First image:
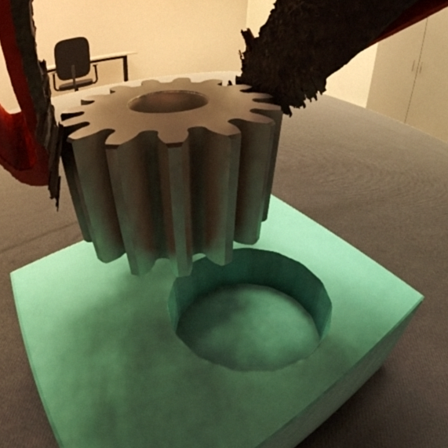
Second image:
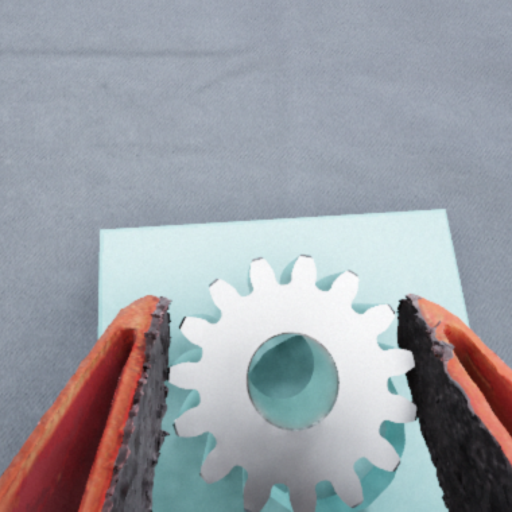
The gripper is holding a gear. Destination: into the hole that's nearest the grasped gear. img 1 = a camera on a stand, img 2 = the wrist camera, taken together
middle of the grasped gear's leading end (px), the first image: (173, 210)
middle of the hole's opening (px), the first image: (250, 299)
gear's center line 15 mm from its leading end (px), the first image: (170, 150)
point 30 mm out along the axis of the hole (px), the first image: (260, 195)
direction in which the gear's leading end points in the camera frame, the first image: [-0.10, 0.69, 0.72]
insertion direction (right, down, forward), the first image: [-0.07, 0.74, 0.67]
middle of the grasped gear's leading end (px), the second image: (279, 362)
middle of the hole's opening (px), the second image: (320, 421)
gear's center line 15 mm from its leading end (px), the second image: (286, 371)
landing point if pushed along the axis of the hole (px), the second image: (270, 358)
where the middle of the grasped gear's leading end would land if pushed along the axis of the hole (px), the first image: (181, 282)

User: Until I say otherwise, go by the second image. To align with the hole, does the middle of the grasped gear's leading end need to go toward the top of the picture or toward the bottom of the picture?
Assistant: down

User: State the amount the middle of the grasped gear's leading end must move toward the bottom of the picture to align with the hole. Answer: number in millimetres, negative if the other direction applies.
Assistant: 15.0

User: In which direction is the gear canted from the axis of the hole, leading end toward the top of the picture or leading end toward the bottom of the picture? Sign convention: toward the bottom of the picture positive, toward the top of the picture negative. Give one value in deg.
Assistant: -4.3

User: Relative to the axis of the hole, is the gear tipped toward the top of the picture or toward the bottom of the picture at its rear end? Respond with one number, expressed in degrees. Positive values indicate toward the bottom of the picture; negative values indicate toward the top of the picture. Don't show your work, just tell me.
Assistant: 4.3

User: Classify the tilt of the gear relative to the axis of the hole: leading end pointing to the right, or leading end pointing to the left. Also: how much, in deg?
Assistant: 1.3 degrees right
